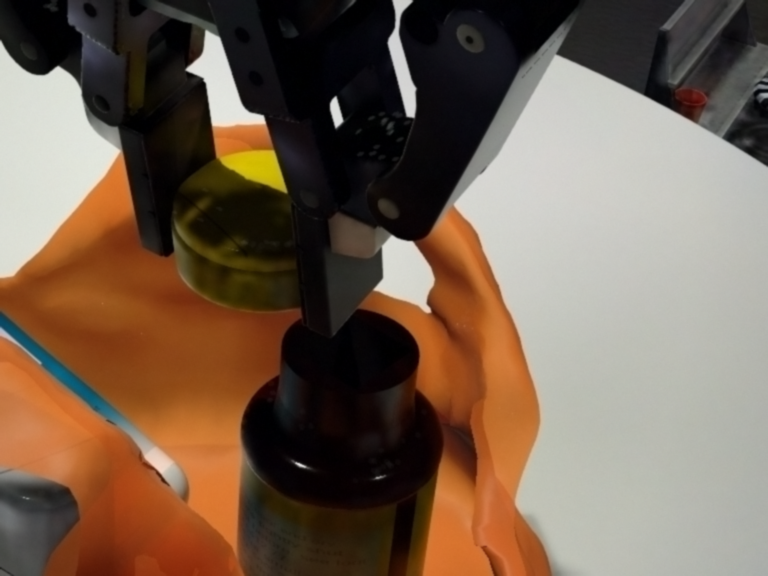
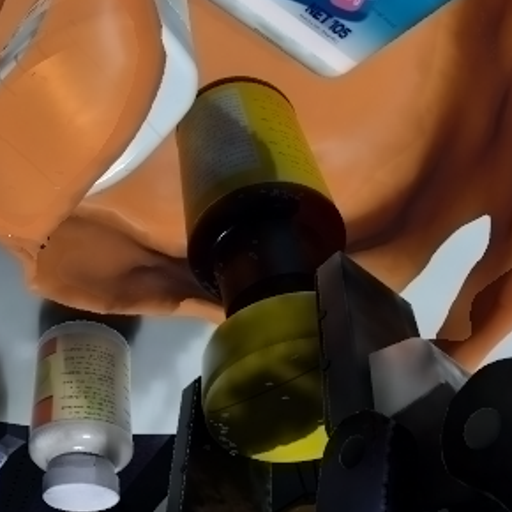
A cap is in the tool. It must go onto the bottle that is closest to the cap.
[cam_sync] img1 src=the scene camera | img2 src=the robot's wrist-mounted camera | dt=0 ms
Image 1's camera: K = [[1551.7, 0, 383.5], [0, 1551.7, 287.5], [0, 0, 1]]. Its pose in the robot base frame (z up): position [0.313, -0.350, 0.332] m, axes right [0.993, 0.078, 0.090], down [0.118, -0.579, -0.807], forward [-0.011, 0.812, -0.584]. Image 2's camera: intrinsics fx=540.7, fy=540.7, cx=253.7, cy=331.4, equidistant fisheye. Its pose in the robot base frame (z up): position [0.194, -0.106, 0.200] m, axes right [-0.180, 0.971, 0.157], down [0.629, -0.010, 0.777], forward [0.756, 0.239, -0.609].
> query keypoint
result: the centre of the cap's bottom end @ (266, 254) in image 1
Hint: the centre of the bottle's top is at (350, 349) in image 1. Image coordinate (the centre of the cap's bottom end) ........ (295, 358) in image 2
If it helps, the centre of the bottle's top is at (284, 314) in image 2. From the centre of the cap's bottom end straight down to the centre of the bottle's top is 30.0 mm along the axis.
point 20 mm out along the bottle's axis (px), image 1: (357, 280)
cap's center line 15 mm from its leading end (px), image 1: (266, 199)
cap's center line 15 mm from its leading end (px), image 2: (307, 418)
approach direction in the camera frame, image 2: [-0.16, -0.78, 0.61]
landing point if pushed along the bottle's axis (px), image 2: (270, 260)
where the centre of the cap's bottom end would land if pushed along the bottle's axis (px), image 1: (260, 360)

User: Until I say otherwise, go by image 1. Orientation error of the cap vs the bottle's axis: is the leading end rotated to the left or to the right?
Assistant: right

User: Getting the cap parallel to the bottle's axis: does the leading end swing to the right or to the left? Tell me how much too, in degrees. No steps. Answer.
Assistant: left, 2°

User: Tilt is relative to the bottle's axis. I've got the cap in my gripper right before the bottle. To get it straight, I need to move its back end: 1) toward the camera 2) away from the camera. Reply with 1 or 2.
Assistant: 2

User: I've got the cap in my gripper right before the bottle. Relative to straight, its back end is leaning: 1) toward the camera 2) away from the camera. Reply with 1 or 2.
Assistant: 1

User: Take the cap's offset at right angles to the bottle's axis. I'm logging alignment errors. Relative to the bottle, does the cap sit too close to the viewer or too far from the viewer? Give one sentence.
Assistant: It sits too close to the viewer.

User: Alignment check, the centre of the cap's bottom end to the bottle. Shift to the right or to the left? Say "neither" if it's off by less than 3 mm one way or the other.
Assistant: right

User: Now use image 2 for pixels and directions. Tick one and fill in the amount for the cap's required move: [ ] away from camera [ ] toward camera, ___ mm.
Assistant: Away from camera, 21.9 mm

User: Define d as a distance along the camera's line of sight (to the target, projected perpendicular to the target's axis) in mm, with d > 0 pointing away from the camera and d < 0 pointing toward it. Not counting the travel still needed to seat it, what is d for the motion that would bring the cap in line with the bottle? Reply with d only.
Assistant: 21.9
